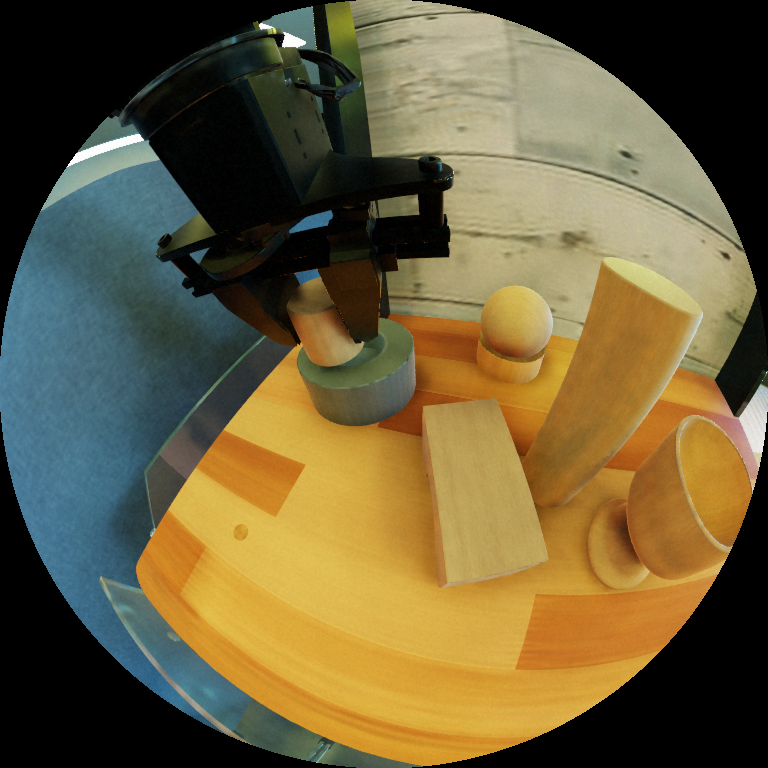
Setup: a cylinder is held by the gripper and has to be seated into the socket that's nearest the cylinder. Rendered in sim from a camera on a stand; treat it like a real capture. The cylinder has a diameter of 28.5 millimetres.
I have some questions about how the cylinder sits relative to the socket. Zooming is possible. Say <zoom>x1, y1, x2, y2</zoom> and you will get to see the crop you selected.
<zoom>270, 280, 430, 440</zoom>
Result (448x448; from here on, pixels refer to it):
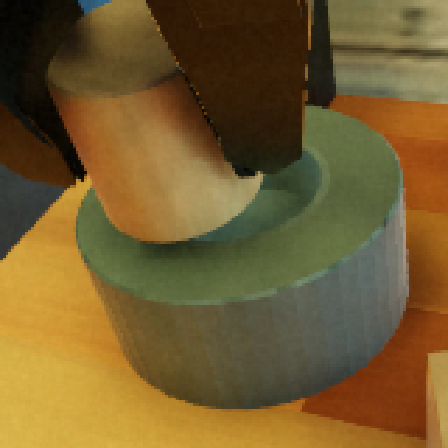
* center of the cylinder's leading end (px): (182, 179)
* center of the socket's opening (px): (234, 184)
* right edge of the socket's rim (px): (318, 164)
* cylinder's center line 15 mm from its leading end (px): (158, 111)
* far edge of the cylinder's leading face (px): (172, 129)
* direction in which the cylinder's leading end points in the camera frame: [0.13, 0.60, 0.79]
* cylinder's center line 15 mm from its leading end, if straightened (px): (162, 103)
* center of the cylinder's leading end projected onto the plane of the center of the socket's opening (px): (192, 213)
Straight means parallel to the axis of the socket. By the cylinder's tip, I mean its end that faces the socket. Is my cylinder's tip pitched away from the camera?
Yes.
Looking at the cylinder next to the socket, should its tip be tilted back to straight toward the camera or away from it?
Its tip should be tilted back toward the camera.
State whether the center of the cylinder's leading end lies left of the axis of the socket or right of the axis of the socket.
left
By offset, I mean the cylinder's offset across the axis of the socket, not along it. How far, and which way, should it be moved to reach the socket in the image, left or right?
8.6 mm right
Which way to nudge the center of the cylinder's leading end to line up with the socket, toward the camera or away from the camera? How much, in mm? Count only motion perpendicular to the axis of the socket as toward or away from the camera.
away, 5.7 mm
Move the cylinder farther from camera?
Yes
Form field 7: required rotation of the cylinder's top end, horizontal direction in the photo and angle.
Right, 3°
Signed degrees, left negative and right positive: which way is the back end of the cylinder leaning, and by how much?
-3°
